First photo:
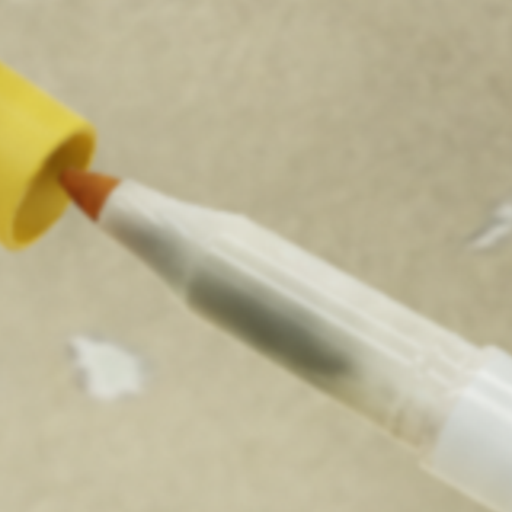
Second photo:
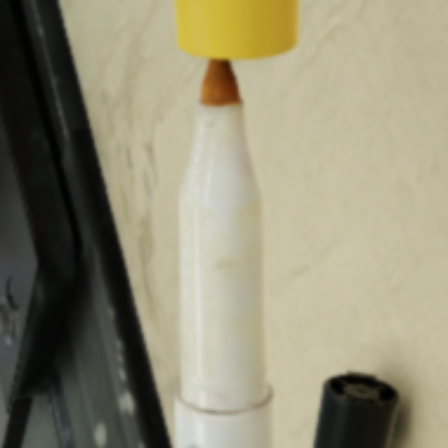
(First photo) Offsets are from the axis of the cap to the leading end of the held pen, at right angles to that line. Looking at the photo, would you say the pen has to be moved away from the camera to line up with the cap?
Yes

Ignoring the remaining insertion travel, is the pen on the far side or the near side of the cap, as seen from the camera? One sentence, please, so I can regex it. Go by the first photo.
It is on the near side.

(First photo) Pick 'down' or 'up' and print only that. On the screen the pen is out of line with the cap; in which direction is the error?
up

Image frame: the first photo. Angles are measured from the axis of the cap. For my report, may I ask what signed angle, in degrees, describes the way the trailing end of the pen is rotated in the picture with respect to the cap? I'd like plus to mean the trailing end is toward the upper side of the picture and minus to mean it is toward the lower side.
+3°

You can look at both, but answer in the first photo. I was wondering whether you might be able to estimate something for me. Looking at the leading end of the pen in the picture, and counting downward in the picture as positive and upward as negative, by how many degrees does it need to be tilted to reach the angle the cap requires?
-3°
